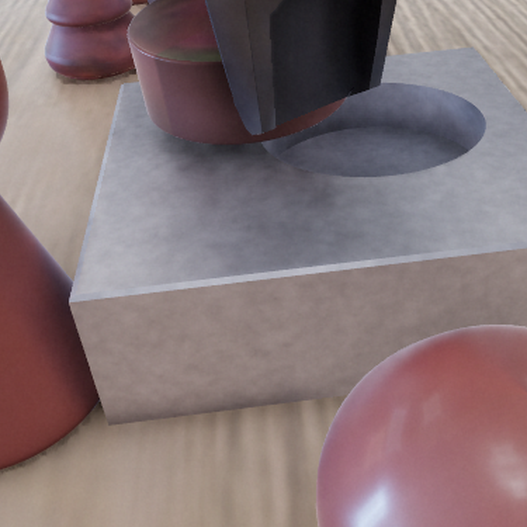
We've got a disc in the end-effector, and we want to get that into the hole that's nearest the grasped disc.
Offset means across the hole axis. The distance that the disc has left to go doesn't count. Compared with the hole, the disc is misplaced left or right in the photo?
Left
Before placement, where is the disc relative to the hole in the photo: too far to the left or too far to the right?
It's too far to the left.
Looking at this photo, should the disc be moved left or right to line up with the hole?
It should be moved right.
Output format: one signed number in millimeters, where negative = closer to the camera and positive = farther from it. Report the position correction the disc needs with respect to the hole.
-8.3
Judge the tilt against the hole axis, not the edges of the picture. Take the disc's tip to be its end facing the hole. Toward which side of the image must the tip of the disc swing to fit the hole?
Left
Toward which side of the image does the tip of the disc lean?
Right
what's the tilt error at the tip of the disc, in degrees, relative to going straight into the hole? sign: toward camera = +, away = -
-7°
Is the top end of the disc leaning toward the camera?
Yes
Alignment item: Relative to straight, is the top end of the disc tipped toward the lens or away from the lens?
The top end is tipped 7° toward the lens.
